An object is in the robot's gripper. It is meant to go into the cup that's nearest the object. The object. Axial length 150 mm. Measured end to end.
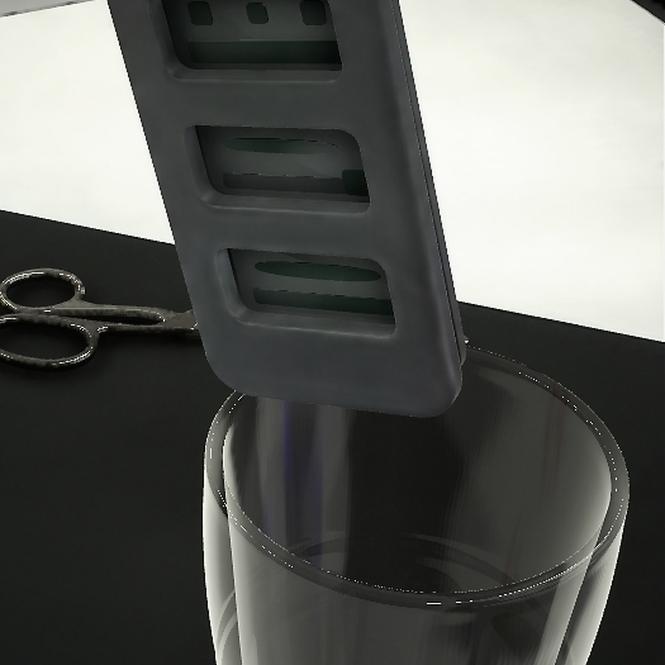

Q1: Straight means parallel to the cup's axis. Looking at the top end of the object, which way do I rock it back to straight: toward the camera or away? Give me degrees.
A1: Toward the camera, 2°
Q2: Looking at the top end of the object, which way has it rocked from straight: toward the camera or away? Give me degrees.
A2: Away from the camera, 2°
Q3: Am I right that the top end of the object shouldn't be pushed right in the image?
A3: No
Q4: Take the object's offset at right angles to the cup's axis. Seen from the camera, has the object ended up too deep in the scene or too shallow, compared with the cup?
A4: Too shallow
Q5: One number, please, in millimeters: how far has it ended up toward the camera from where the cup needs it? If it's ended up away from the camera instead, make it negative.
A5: +4 mm
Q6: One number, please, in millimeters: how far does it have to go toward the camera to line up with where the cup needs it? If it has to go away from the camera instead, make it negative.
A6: -4 mm
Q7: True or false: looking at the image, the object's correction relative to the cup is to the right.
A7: True
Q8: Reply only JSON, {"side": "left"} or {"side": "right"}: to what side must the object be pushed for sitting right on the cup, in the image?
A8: {"side": "right"}
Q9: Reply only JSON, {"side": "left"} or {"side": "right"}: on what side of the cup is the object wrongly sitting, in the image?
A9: {"side": "left"}
